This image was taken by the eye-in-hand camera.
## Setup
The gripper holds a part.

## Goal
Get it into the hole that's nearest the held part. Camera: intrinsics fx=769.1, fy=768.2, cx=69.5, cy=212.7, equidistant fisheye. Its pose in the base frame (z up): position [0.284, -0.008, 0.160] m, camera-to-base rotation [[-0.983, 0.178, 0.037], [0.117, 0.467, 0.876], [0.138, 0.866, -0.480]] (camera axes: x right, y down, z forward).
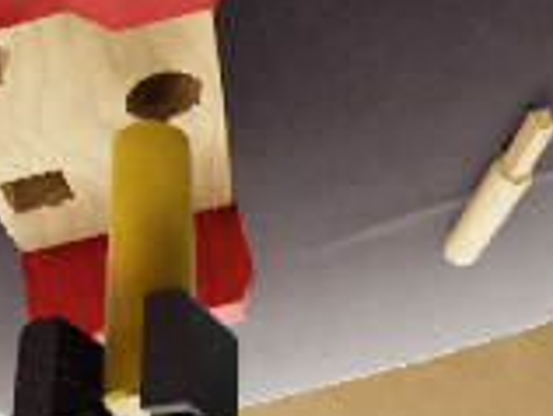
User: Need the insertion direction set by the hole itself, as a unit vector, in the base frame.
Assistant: [0.00, 0.00, -1.00]

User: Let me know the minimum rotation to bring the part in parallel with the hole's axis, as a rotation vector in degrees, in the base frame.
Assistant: [-3, -11, 0]

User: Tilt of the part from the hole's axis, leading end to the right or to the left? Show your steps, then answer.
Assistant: Leading end at [151, 141]
30 mm back along its center line: [151, 277]
If it were straight, that would be at [182, 279]
The difference has a component of 29.8 px to the left
At about 5.61 px/mm, that's 29.8 / 5.61 = 5.3 mm
Its rear end leans asin(5.3 / 30) = 10° that way, so its leading end points to the right
Answer: Right

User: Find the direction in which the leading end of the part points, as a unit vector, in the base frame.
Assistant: [-0.19, 0.06, -0.98]

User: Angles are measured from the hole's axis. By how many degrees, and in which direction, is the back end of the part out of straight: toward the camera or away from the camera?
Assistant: 5°, toward the camera

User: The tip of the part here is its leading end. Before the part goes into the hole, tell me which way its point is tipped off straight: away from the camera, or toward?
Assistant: Away
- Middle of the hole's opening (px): [164, 97]
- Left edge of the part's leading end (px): [112, 145]
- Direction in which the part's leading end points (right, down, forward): [0.05, -0.86, 0.52]
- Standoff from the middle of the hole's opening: 10.2 mm
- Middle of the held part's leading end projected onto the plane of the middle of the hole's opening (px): [141, 100]
